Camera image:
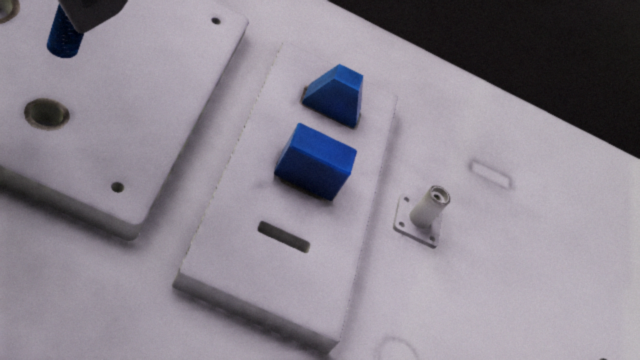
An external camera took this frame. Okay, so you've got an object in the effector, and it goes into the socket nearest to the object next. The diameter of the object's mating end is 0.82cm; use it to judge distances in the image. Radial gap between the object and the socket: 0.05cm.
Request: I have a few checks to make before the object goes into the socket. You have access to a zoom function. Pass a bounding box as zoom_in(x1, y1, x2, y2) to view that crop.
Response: zoom_in(0, 0, 170, 170)
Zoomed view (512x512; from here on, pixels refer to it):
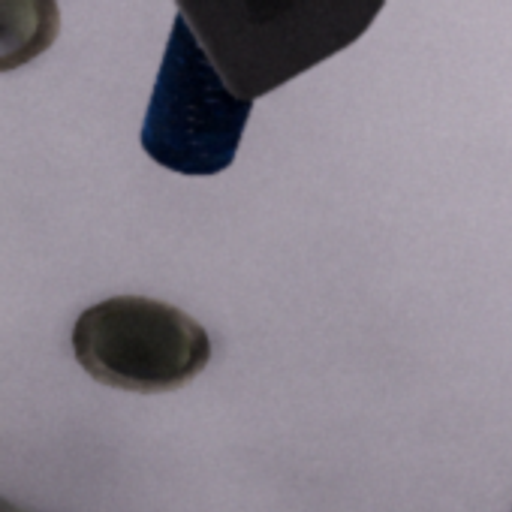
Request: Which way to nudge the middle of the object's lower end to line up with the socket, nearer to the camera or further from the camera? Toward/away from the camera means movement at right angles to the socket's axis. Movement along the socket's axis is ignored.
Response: further
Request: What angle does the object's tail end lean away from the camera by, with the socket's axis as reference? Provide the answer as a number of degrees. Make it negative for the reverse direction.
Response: 2
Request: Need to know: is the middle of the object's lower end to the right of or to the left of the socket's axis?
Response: right
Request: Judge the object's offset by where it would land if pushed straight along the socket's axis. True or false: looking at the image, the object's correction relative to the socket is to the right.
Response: False
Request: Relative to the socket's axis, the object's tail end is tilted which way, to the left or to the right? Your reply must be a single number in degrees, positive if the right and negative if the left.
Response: 5
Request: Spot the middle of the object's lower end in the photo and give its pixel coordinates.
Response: [187, 144]
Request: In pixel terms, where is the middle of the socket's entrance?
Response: [141, 343]
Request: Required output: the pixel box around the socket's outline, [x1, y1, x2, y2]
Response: [90, 308, 190, 379]
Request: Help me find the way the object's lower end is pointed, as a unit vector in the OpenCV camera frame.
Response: [-0.46, 0.60, 0.65]
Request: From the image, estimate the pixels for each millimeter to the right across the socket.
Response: 10.8
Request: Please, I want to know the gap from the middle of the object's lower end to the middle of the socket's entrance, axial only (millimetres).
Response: 28.9 mm
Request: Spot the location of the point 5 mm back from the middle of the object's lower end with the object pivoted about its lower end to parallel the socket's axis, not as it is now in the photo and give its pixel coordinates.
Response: [195, 103]
